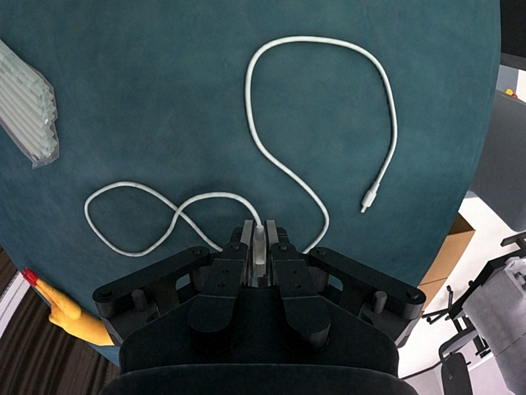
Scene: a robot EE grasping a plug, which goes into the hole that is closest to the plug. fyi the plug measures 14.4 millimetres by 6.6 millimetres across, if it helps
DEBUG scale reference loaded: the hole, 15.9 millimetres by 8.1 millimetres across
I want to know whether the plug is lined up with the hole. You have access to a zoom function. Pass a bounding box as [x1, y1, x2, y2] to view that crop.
[220, 200, 320, 300]
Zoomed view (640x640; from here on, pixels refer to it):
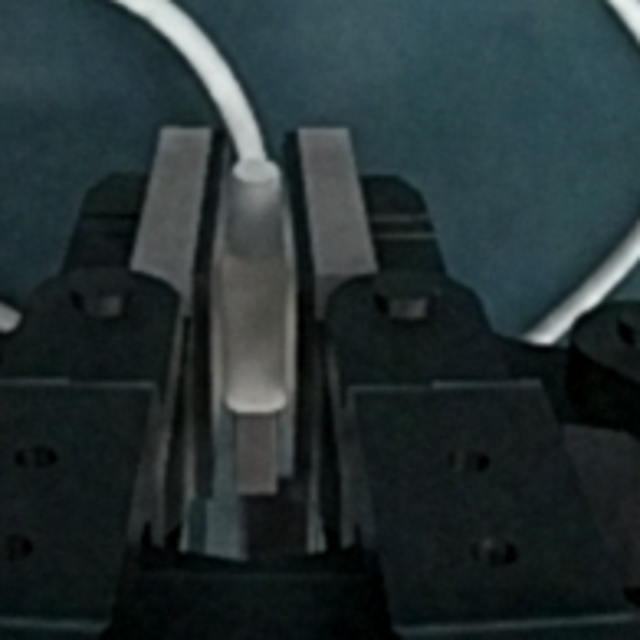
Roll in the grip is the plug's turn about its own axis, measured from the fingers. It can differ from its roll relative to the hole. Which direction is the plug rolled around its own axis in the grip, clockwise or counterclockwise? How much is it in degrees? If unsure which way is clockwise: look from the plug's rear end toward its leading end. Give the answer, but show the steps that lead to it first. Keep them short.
Across its leading end, its midline runs from [233, 453] to [275, 452]
Square in the fingers, that would run from [233, 453] to [275, 453]
So it's rolled about 2° counterclockwise
So: counterclockwise, 2°
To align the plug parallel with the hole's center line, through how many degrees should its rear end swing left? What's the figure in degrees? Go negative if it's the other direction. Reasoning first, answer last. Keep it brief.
Leading end at [254, 453]
30 mm back along its center line: [255, 228]
If it were straight, that would be at [250, 248]
The difference has a component of 5.0 px right
At about 10.56 px/mm, that's 5.0 / 10.56 = 0.5 mm
Its rear end leans asin(0.5 / 30) = 1° that way, so its leading end points left
So: 1
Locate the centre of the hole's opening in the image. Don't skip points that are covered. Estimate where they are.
[277, 533]
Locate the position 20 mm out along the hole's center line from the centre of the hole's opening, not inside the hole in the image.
[277, 419]
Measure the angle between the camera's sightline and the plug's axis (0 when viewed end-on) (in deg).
45°
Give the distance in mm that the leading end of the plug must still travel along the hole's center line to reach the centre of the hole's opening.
14.3 mm
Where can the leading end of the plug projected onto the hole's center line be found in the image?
[277, 453]
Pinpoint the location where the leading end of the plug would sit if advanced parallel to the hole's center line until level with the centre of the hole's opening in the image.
[255, 532]
